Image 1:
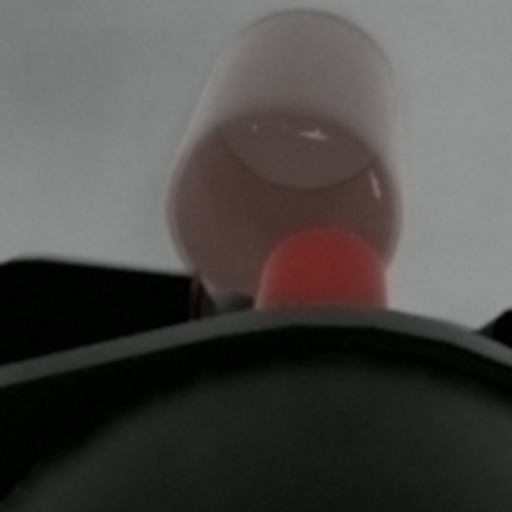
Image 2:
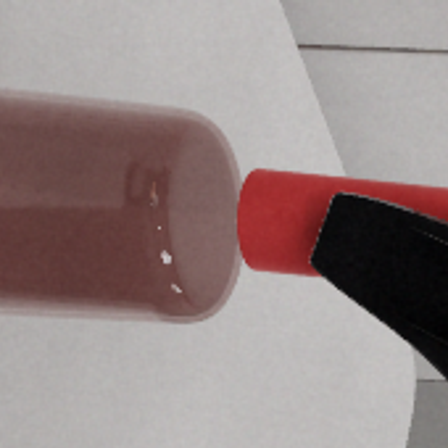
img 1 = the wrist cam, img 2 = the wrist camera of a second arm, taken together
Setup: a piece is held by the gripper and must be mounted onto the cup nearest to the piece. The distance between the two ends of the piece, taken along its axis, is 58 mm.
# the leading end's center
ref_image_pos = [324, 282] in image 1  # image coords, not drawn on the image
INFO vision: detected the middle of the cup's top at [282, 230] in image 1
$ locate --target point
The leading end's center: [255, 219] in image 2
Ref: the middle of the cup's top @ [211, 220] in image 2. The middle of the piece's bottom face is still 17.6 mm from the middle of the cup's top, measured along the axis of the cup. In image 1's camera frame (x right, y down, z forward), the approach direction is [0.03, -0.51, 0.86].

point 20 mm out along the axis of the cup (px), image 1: [274, 273]
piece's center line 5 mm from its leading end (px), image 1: [323, 294]
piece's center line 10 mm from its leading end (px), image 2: [290, 223]
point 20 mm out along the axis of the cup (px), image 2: [278, 226]
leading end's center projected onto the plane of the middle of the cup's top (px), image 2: [193, 214]
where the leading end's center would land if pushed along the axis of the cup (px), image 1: [327, 244]
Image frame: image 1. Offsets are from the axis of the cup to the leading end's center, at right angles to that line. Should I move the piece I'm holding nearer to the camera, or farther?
I should move it nearer.
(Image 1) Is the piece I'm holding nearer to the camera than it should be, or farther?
It's farther than it should be.
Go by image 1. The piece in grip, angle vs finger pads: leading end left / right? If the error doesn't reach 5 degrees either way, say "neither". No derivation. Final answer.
neither
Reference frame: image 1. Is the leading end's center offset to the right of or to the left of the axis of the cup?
right
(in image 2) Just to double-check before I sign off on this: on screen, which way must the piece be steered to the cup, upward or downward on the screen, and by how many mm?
Downward, 1 mm
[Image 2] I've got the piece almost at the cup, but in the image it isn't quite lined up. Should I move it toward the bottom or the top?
bottom
